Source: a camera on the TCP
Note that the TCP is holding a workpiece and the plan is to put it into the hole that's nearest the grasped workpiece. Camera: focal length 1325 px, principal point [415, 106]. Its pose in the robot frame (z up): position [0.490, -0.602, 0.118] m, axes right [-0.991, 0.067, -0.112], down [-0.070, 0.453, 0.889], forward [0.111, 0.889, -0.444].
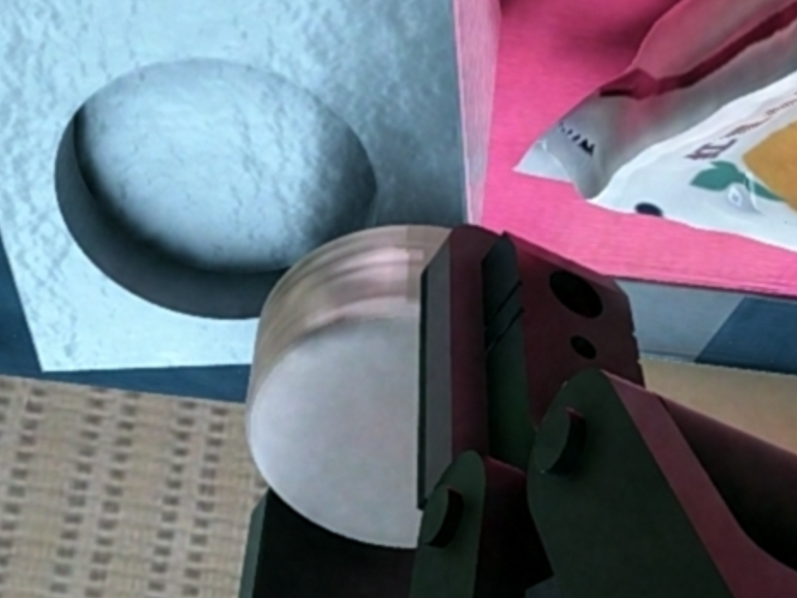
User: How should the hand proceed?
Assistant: Shift the workpiece 28.0 mm left and 12.2 mm to the near side. Then guide it straight in.
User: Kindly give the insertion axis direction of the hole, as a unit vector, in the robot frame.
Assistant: [0.11, 0.51, -0.85]
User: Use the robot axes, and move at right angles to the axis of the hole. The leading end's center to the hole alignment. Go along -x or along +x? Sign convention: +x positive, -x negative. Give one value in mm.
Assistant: 25.7
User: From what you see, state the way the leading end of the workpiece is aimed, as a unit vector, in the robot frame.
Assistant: [0.10, 0.52, -0.85]
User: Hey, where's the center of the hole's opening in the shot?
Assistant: [216, 197]
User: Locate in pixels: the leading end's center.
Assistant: [413, 348]
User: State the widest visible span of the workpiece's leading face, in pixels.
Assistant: 314
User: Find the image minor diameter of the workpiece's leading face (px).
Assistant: 236
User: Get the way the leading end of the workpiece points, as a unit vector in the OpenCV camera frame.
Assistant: [0.03, -0.53, 0.85]
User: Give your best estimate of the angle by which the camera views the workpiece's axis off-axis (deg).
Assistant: 42
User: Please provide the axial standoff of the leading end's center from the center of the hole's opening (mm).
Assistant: 10.2
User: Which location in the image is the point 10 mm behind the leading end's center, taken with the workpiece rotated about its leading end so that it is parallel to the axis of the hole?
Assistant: [411, 404]
